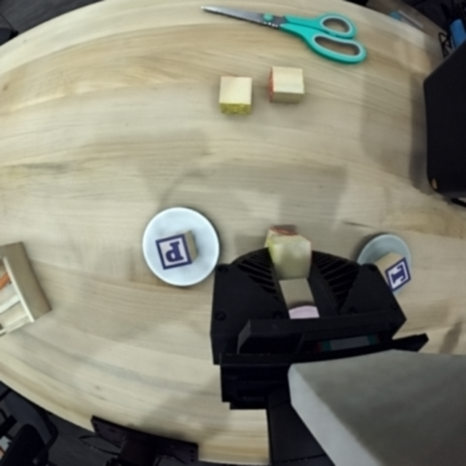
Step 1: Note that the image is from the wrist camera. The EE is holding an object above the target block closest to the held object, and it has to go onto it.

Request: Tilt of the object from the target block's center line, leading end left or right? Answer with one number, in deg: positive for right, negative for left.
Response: -3

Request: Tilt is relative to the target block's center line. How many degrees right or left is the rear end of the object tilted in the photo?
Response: 3° right.

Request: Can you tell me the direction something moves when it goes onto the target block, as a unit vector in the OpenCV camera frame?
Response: [0.04, -0.13, 0.99]

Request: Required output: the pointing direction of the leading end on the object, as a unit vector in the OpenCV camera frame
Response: [-0.01, -0.17, 0.99]

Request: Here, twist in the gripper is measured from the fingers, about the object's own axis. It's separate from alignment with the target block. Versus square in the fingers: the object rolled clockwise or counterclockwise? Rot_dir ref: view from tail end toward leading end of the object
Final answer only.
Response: counterclockwise

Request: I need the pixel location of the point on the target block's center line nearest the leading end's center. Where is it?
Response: (285, 252)

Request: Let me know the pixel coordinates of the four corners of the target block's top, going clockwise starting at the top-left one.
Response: (272, 230), (303, 237), (294, 269), (264, 262)

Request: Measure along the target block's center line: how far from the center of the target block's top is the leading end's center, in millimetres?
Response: Unclear when looking along the axis: probably 2 to 25 mm. A look from the side would help.

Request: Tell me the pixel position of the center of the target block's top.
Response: (283, 250)

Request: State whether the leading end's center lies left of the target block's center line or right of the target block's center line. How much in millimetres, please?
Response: left, 0.7 mm

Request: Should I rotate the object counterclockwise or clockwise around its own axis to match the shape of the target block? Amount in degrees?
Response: clockwise, 16°

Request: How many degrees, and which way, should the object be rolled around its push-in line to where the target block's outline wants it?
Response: 16° clockwise.

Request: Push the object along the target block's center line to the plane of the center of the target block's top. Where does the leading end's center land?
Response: (283, 250)

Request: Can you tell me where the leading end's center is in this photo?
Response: (284, 252)

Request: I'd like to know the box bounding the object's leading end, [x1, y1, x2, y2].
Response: [267, 234, 301, 269]

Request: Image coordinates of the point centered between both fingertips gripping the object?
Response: (287, 248)
